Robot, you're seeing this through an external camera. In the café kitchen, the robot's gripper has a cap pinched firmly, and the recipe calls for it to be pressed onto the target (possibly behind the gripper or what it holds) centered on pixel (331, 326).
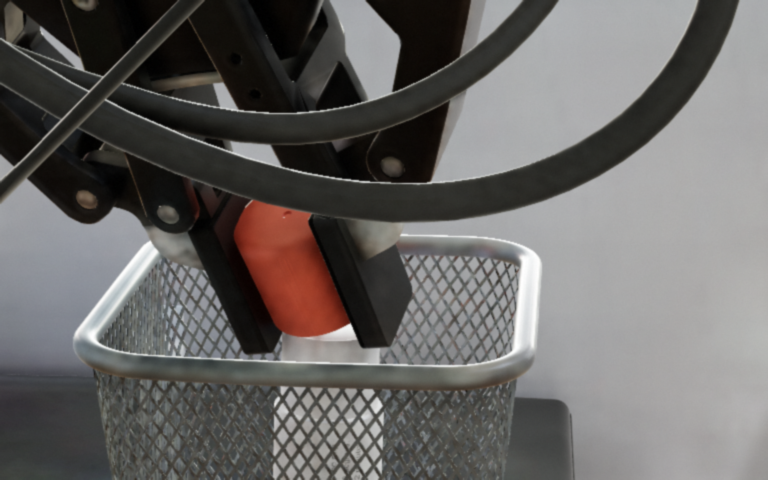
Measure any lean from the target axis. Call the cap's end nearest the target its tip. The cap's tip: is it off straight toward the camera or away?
Away, by 23.2°.

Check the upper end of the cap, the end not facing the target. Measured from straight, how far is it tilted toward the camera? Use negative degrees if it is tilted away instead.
23.2°

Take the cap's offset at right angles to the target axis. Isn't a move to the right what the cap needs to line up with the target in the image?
Yes

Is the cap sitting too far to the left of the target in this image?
Yes

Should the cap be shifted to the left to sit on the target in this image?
No

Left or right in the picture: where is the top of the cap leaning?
Left

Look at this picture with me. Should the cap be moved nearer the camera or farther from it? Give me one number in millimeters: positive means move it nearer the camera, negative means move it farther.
-2.4 mm
